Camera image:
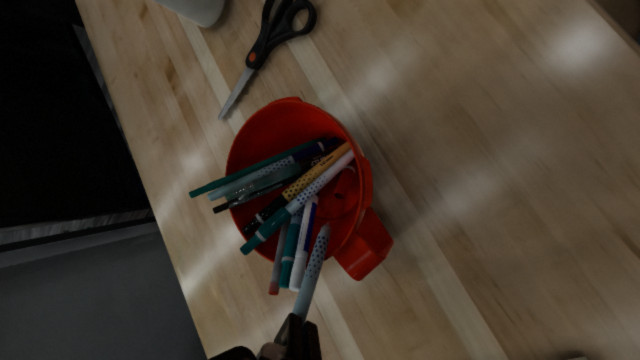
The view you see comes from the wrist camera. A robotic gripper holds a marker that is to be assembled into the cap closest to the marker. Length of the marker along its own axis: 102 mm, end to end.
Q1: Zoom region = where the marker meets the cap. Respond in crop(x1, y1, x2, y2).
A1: crop(280, 140, 380, 240)
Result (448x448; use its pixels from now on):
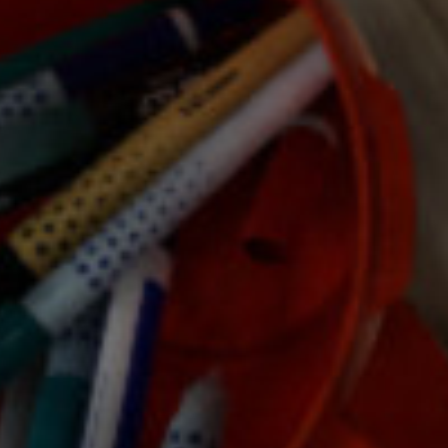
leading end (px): (218, 366)
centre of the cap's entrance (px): (264, 252)
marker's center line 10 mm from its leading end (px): (205, 408)
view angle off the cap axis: 58°
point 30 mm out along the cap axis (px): (213, 378)
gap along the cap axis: 26 mm
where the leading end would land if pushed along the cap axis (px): (261, 258)
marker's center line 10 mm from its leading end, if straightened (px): (199, 411)
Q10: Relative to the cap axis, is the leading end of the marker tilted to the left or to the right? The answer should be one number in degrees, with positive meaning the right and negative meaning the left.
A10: -4
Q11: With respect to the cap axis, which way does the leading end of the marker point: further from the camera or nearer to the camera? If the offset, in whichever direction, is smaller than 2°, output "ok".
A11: further
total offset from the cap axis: 3 mm
